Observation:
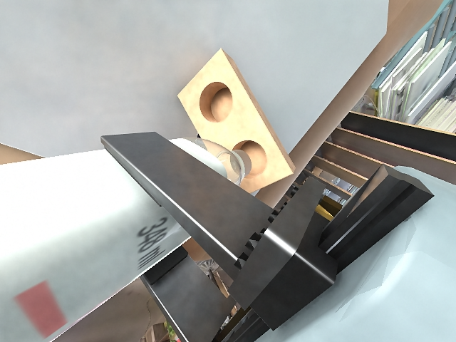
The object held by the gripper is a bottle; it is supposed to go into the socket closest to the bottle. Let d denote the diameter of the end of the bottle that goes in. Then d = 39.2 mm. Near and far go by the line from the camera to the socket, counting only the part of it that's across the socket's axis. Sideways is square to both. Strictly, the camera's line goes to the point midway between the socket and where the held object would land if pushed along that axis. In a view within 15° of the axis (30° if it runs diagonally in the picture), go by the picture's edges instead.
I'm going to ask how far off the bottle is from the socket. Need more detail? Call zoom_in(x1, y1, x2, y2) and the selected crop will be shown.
zoom_in(50, 50, 280, 280)
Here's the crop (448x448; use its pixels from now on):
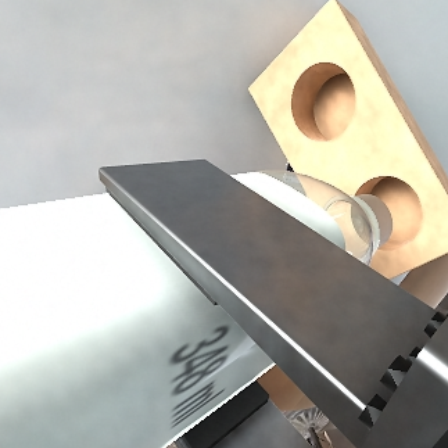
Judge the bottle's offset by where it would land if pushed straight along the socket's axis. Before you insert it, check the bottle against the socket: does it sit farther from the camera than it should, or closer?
Farther
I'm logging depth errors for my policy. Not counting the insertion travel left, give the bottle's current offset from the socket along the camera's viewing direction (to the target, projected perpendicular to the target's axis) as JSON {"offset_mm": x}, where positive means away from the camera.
{"offset_mm": 9}
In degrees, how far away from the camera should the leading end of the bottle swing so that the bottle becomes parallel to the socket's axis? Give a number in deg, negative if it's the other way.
11
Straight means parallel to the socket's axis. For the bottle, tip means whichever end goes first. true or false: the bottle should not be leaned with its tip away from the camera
false
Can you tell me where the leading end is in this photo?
(368, 221)
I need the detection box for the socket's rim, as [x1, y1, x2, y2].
[350, 175, 422, 250]
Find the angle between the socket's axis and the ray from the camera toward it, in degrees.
21°
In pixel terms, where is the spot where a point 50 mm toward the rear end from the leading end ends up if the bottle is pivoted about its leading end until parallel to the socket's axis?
(326, 240)
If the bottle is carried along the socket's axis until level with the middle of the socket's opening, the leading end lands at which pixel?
(371, 219)
